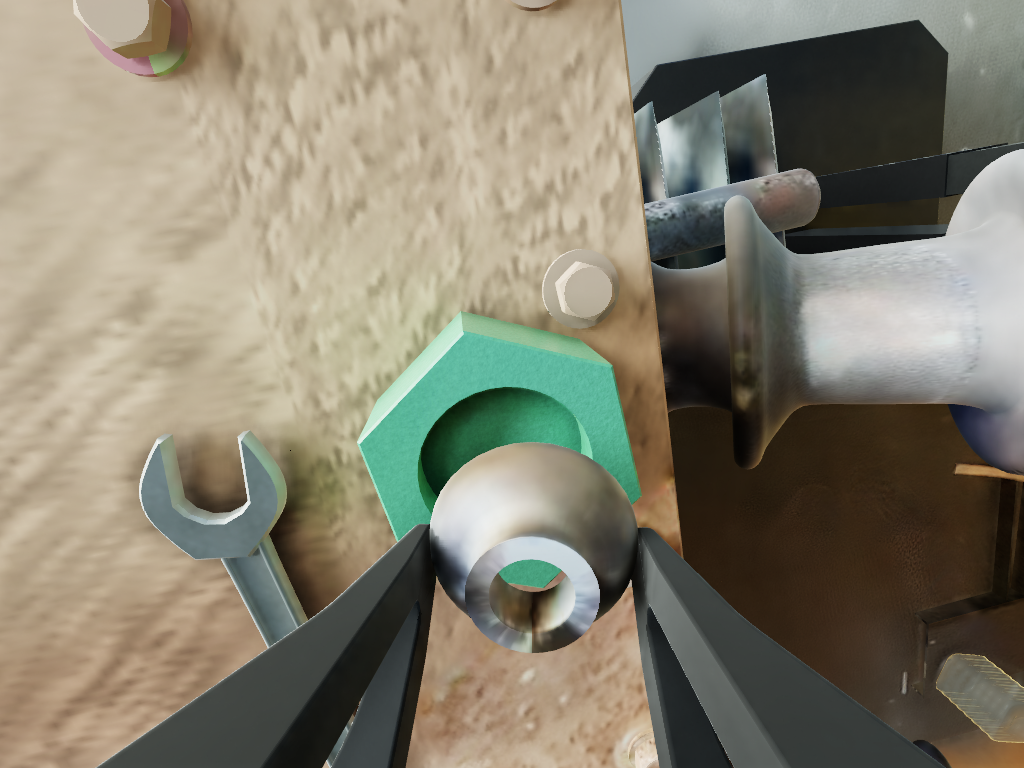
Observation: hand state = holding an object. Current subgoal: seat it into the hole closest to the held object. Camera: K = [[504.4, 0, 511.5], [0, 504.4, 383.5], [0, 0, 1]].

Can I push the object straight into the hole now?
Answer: Not yet. Tilt the object's rear end 8.7 degrees right and 2.6 degrees away from the camera, pivoting on its leading end. Move the object 2.5 mm left and 3.6 mm towards the camera. Then push it straight in.
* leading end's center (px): (532, 532)
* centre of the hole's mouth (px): (506, 471)
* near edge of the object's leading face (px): (511, 441)
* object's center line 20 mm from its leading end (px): (531, 595)
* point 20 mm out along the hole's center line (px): (515, 511)
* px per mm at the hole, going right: 3.9
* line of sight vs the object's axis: 31.6 degrees
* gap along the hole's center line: 23.7 mm
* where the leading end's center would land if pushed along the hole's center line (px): (519, 481)
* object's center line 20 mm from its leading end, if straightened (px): (550, 596)
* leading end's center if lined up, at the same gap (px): (518, 521)
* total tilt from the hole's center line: 9.1 degrees
